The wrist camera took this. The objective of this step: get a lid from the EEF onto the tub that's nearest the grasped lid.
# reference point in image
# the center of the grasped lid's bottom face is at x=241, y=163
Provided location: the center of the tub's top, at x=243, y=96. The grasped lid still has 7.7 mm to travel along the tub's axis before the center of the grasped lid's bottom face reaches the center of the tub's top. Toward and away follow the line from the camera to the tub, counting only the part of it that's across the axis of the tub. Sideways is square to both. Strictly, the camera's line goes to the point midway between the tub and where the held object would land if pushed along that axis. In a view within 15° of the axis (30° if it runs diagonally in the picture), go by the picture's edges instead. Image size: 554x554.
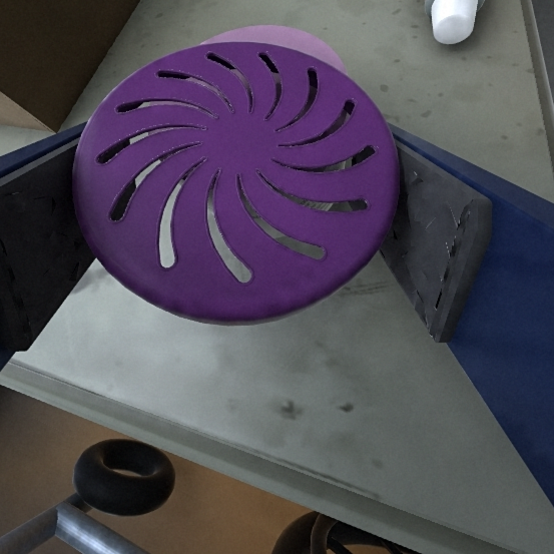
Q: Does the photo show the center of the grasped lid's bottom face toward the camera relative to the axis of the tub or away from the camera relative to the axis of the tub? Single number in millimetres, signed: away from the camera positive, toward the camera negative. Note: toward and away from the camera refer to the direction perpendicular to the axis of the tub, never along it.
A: -24.9
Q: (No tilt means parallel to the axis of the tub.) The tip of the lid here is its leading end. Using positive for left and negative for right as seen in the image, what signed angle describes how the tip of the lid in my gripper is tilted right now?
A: 13°
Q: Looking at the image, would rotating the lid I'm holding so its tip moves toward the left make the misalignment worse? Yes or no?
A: Yes
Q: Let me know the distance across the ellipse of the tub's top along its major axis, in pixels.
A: 208 px
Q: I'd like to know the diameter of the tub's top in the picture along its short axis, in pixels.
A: 157 px
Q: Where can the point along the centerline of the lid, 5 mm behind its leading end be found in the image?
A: x=240, y=150
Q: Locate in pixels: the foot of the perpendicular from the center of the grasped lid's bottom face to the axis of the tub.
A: x=236, y=75
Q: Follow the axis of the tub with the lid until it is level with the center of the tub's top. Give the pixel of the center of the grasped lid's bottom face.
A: x=249, y=179
